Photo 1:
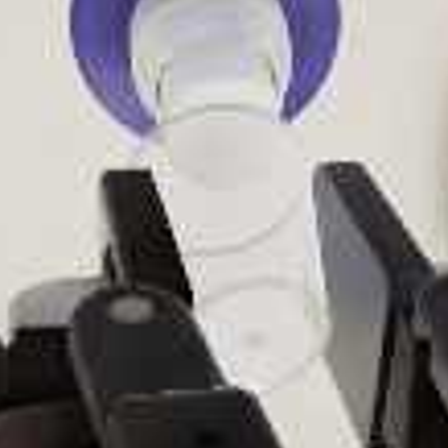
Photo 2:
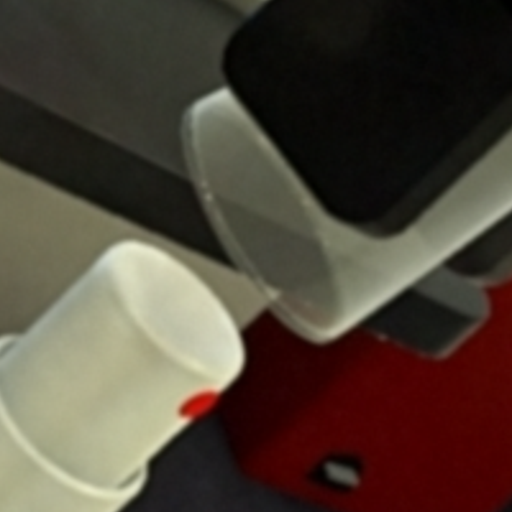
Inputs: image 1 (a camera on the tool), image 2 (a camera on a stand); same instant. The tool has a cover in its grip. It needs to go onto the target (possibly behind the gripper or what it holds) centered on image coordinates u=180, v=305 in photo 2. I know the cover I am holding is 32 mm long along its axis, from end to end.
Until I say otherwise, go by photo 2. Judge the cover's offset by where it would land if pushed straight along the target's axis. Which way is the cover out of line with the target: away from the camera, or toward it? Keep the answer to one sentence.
It is out of line toward the camera.
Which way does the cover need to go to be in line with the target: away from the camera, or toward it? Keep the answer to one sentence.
It needs to go away from the camera.
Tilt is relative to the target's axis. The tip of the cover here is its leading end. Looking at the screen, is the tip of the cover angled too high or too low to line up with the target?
Too high
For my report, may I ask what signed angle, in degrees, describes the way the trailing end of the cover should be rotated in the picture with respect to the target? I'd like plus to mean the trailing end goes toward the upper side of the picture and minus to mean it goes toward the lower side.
+13°
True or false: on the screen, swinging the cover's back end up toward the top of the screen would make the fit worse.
False
